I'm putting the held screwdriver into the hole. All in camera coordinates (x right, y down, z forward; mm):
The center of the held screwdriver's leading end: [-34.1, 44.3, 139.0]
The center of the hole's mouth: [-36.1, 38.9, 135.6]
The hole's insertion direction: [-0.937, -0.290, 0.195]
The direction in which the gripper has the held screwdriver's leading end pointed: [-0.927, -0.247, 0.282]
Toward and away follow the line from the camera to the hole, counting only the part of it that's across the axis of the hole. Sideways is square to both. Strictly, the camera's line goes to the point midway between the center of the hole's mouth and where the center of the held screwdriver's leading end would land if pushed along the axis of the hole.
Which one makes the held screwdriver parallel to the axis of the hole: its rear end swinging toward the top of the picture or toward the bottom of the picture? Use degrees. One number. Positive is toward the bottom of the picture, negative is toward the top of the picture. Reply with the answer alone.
0
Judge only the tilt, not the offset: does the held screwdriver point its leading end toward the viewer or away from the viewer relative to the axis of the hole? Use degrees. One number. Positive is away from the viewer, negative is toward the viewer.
+6
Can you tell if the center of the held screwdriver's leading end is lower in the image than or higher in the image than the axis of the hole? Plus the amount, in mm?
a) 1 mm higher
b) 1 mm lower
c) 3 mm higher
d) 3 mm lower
d
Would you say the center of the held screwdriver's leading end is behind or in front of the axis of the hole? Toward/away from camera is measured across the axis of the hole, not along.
Behind
